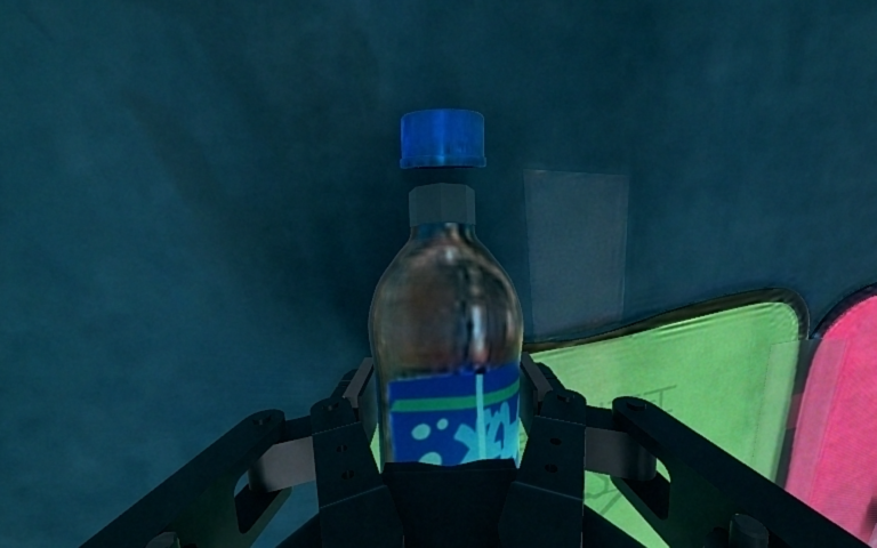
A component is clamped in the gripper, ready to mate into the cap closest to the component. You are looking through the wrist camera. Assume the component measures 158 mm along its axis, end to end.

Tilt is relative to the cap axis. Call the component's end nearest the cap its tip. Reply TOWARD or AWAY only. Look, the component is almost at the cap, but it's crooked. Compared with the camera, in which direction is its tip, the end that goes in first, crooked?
AWAY
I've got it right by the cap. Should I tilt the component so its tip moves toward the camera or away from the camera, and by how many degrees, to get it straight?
Tip toward the camera, 15°
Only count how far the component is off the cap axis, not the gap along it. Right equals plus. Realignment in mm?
0.8 mm
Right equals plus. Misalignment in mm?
-0.8 mm
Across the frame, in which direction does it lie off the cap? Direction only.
left
